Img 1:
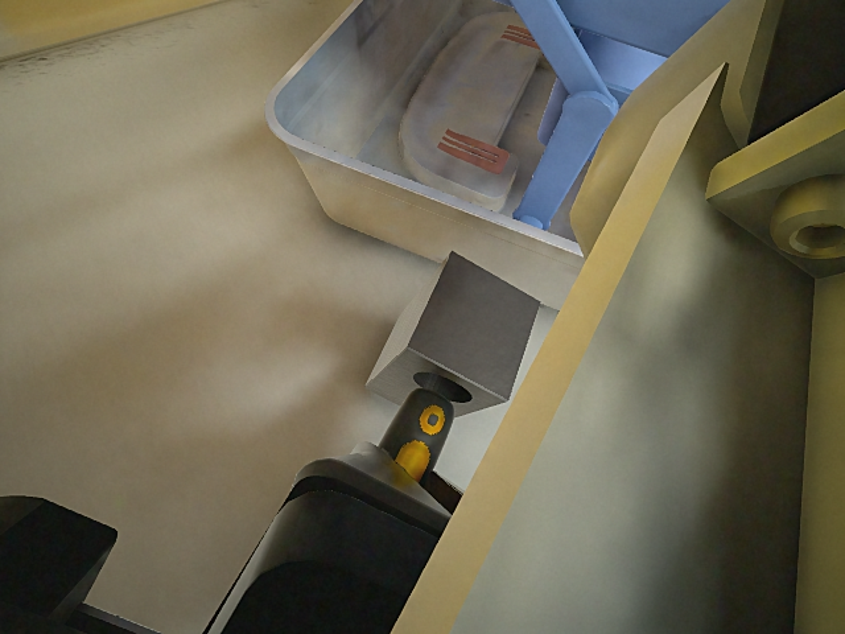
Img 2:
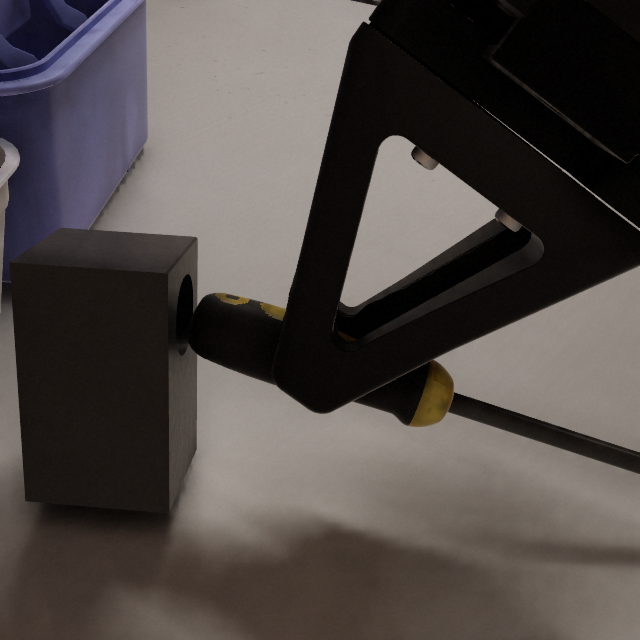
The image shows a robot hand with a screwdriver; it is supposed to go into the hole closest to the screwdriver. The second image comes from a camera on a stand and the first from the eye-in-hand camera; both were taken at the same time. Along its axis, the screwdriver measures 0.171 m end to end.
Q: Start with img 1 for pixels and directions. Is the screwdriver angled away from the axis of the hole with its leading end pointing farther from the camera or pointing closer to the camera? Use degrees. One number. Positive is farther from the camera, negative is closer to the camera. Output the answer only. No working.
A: -14
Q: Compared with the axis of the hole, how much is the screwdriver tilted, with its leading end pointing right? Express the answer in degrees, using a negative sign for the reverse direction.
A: 4
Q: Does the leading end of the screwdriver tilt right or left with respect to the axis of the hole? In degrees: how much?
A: right, 4°
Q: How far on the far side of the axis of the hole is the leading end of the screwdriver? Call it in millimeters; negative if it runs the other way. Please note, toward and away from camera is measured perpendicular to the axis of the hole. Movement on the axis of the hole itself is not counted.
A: 0.4
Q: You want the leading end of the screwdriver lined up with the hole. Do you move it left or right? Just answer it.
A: right
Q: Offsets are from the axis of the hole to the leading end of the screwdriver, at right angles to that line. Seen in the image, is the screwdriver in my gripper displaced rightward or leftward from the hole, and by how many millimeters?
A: Leftward, 0.6 mm
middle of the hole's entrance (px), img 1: (442,387)
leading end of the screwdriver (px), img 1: (437,393)
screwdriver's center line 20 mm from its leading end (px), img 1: (406,456)
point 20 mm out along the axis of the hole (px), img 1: (415,452)
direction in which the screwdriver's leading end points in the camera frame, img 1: [0.46, -0.87, 0.20]
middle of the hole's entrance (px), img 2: (185,314)
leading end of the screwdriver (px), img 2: (192,318)
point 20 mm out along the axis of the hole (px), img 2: (270,321)
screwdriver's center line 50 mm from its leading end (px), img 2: (396,384)
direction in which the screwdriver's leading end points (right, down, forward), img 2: [-0.95, -0.31, -0.02]
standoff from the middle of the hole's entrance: 1.9 mm
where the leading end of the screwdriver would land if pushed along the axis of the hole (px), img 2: (184,317)
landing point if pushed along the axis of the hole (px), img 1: (439,387)
